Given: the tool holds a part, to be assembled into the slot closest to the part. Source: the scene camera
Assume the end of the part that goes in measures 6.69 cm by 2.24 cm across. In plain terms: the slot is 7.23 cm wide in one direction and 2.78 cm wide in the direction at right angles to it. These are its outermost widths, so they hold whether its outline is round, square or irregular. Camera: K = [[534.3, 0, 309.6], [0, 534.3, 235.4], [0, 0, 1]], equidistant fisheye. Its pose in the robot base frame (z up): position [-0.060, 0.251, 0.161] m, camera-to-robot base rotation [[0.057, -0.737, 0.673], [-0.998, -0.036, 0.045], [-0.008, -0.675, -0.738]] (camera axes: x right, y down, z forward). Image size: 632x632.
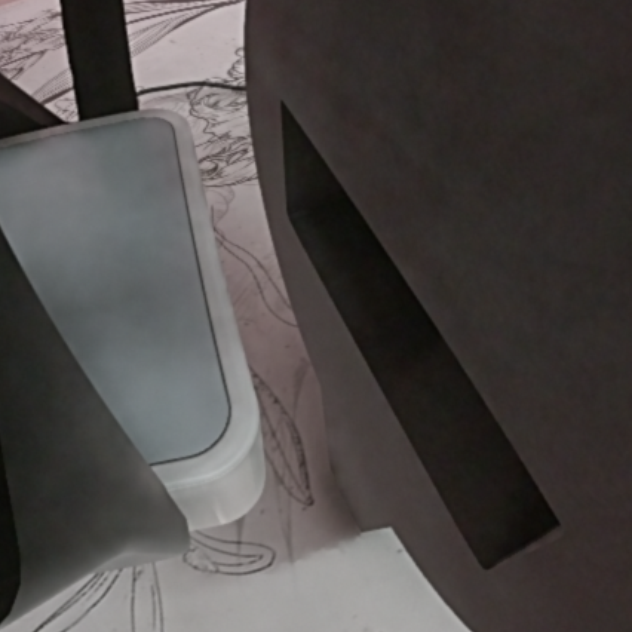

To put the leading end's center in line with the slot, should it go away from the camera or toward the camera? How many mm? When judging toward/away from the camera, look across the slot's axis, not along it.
Toward, 11 mm
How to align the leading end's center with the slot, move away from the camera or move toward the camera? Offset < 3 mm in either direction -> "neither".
Toward
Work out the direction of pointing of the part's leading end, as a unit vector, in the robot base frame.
[0.34, -0.94, -0.05]
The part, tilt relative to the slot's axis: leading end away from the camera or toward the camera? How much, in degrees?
Toward, 1°
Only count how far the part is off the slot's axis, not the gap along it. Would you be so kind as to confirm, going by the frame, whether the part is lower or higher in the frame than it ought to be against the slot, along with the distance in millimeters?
Higher, 13 mm
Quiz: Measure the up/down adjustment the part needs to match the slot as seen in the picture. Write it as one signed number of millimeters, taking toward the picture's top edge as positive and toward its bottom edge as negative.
-13 mm
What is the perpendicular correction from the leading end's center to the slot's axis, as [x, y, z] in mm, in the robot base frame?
[-15.1, -7.4, 1.8]
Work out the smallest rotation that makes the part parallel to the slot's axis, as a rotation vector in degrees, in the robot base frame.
[-3, -1, 6]
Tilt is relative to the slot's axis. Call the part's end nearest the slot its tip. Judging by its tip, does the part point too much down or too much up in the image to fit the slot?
down
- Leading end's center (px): (220, 279)
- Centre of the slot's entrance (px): (378, 321)
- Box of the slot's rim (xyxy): [280, 97, 567, 573]
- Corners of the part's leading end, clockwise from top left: (187, 109), (268, 436), (272, 492), (199, 199)
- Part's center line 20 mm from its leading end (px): (91, 304)
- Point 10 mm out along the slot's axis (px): (310, 346)
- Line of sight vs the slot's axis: 71°
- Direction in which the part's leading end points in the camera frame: [0.96, -0.18, 0.22]
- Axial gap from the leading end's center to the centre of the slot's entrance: 18 mm
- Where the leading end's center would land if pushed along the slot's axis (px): (328, 245)
